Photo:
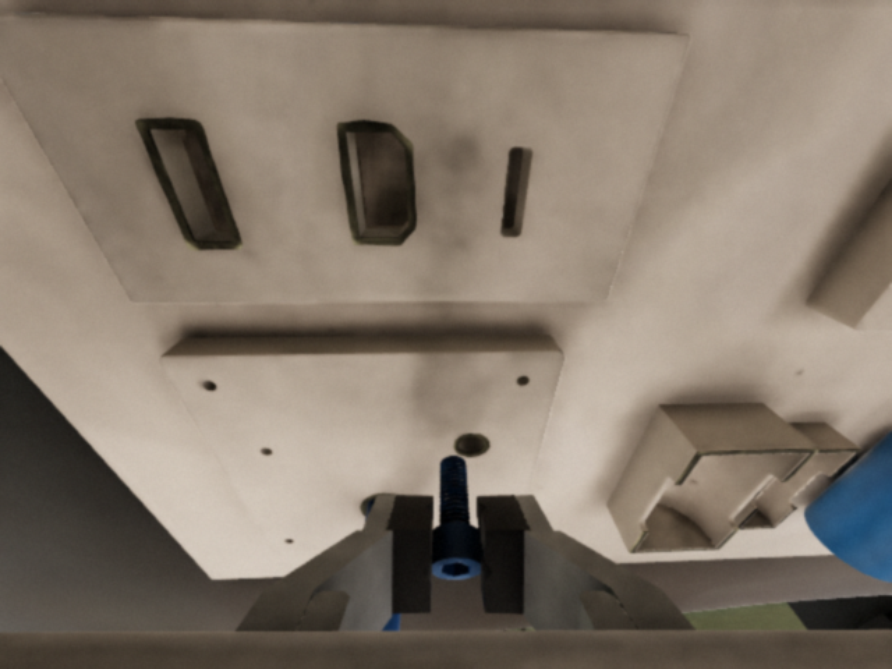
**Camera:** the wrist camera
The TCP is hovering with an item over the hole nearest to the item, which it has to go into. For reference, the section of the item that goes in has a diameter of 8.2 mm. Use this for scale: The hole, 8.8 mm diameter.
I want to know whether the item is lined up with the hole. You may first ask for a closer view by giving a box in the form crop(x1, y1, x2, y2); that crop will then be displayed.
crop(350, 380, 540, 570)
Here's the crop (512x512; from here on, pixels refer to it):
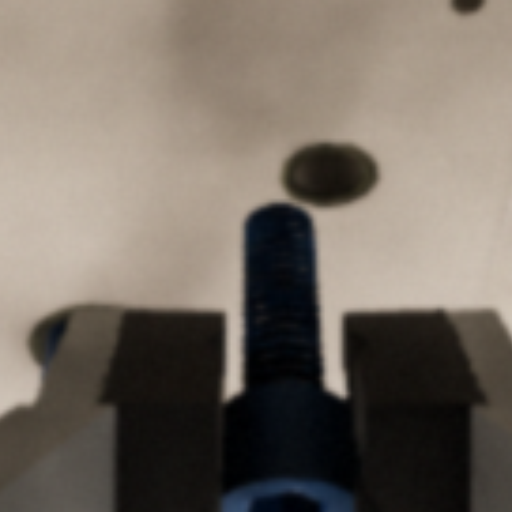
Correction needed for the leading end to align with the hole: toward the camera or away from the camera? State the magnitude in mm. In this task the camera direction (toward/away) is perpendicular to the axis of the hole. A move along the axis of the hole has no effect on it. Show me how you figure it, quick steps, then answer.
Leading end at [279, 224], hole at [329, 176]
Gap along the axis ≈ 9.4 mm
Pushed straight in, it lands at [274, 158]
Its miss has a component of 22.7 px toward the camera
Scale that way ≈ 5.23 px/mm
Offset = 22.7 / 5.23 = 4.3 mm
Final answer: Away, 4.3 mm
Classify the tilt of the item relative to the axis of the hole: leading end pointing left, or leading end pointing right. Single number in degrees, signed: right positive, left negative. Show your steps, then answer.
Leading end at [279, 224]
20 mm back along its center line: [285, 412]
If it were straight, that would be at [291, 410]
The difference has a component of 6.4 px left
At about 10.48 px/mm, that's 6.4 / 10.48 = 0.6 mm
Its tail end leans asin(0.6 / 20) = 2° that way, so its leading end points right
Final answer: 2
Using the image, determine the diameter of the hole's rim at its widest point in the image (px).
70 px
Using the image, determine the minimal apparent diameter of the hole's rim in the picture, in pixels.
45 px
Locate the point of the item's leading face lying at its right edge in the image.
[315, 222]
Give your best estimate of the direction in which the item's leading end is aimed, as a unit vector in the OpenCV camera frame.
[-0.01, -0.56, 0.83]
